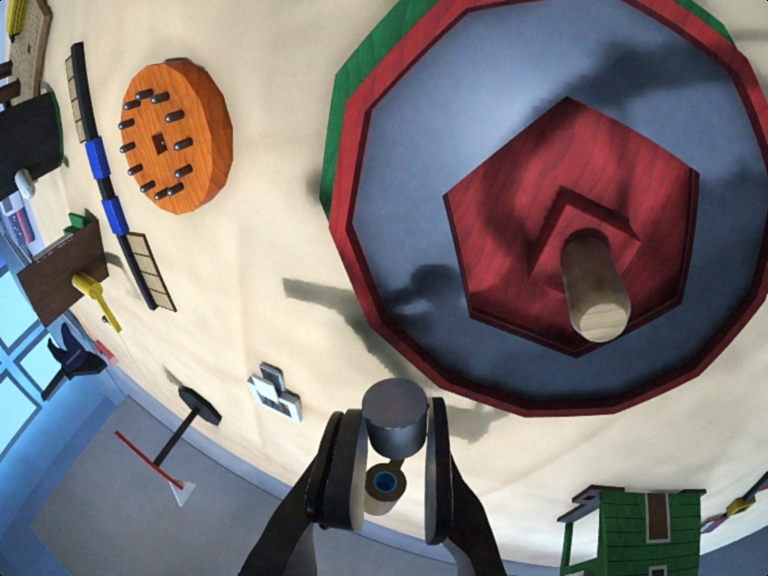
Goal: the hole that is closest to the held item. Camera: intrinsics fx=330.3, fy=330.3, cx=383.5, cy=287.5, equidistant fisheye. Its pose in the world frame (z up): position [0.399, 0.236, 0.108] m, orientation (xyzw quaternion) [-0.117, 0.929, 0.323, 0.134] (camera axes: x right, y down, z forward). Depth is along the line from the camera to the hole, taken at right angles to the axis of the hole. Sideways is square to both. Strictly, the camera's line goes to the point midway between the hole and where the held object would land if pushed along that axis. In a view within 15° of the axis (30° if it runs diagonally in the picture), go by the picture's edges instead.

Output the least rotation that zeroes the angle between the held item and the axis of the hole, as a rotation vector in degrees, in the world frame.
[-2, 0, -14]

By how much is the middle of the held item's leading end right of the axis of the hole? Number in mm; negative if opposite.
1

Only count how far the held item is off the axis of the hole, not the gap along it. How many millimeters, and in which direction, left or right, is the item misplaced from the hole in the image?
1 mm, right

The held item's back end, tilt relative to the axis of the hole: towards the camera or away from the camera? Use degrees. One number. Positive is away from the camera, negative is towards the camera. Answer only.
1

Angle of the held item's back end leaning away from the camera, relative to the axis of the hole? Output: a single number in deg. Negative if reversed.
1

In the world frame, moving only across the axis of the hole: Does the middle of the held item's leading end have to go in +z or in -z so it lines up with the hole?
-z

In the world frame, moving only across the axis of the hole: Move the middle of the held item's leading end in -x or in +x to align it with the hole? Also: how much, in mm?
1 mm +x

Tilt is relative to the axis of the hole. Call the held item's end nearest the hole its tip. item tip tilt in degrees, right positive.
14

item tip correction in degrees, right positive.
-14

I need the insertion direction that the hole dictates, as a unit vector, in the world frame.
[0.00, 1.00, 0.00]

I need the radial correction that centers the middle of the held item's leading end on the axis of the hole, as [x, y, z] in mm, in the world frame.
[0.8, 0.0, -1.3]

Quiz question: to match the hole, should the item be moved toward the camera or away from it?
Away from it

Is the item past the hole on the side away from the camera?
No

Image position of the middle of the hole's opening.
(385, 482)

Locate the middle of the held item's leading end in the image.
(400, 457)

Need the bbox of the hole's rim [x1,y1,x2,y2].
[375, 473, 395, 490]

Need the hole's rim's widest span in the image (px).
20

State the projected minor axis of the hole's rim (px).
18

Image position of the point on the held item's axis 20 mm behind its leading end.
(397, 431)

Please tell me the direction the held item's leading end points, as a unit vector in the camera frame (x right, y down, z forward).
[0.08, 0.83, 0.54]

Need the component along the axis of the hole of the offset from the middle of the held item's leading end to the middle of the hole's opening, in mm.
39

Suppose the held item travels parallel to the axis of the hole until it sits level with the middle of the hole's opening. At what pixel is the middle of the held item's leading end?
(386, 484)
